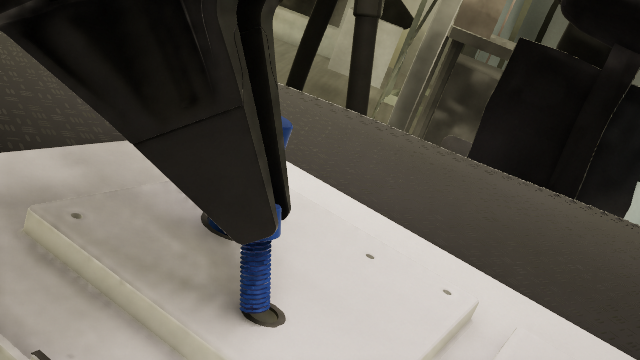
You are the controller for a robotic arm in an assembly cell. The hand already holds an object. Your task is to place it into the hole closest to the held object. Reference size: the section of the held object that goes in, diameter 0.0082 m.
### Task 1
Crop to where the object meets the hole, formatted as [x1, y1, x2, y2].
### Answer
[190, 210, 340, 360]
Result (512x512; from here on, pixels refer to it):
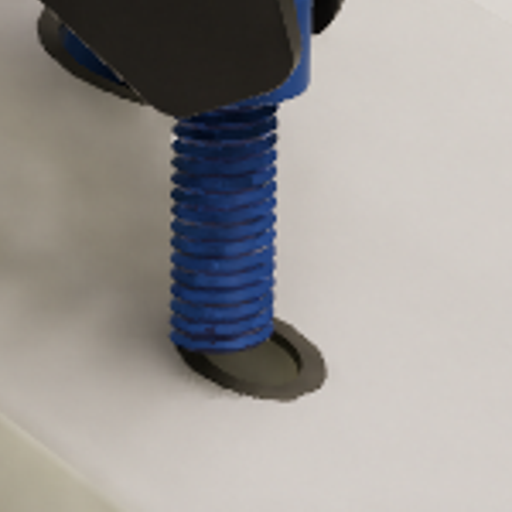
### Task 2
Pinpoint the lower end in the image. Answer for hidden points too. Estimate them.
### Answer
[221, 336]
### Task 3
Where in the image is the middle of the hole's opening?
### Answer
[250, 351]
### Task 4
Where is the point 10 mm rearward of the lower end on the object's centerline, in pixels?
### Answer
[223, 213]
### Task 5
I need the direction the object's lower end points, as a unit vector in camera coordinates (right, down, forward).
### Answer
[-0.03, 0.99, 0.16]
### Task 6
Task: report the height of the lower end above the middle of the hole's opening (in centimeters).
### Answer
0.3
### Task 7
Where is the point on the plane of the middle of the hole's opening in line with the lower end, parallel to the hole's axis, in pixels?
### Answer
[211, 363]
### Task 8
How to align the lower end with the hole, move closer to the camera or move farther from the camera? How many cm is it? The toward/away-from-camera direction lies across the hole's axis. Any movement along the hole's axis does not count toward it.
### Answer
0.4 cm farther
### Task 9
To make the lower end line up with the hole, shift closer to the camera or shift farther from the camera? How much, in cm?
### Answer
0.4 cm farther
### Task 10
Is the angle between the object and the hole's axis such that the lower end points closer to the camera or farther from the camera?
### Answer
Closer
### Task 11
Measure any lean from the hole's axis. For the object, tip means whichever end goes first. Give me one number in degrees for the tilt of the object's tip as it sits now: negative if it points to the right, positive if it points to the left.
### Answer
-19°
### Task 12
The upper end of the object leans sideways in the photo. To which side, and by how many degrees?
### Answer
Left, 19°
